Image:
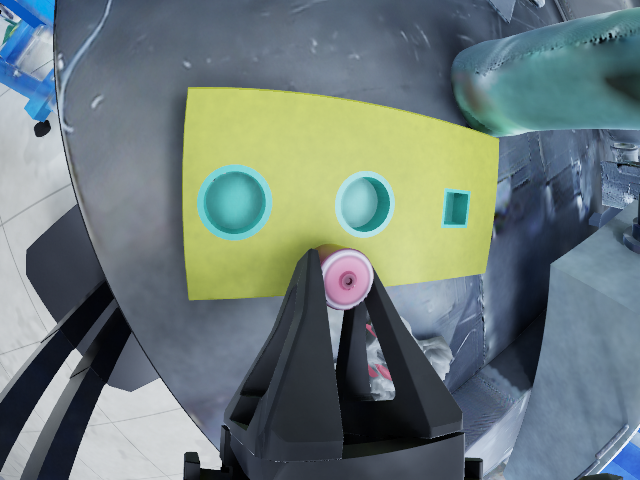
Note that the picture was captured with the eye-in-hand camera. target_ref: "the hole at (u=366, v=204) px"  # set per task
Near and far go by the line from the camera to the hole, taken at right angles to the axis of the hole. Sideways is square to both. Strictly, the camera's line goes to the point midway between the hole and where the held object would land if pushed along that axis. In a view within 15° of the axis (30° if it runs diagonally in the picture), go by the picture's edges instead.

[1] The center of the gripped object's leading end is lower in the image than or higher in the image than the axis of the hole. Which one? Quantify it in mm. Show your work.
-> Leading end at (328, 271), hole at (366, 204)
Gap along the axis ≈ 4.7 mm
Pushed straight in, it lands at (325, 268)
Its miss has a component of 75.7 px toward the bottom of the picture
Scale that way ≈ 2.12 px/mm
Offset = 75.7 / 2.12 = 35.7 mm
=> 35.7 mm lower
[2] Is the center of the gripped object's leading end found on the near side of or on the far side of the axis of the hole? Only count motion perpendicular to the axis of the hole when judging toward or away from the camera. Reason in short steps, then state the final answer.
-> Leading end at (328, 271), hole at (366, 204)
Gap along the axis ≈ 4.7 mm
Pushed straight in, it lands at (325, 268)
Its miss has a component of 7.7 px to the near side
Scale that way ≈ 1.9 px/mm
Offset = 7.7 / 1.9 = 4.1 mm
=> near side
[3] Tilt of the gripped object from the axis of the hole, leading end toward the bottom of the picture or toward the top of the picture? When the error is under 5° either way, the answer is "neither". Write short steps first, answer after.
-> Leading end at (328, 271)
20 mm back along its center line: (347, 280)
If it were straight, that would be at (345, 287)
The difference has a component of 6.5 px toward the top of the picture
At about 2.51 px/mm, that's 6.5 / 2.51 = 2.6 mm
Its tail end leans asin(2.6 / 20) = 7° that way, so its leading end points toward the bottom of the picture
=> down
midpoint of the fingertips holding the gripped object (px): (335, 262)
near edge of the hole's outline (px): (344, 191)
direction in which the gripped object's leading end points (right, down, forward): [-0.34, -0.09, 0.93]
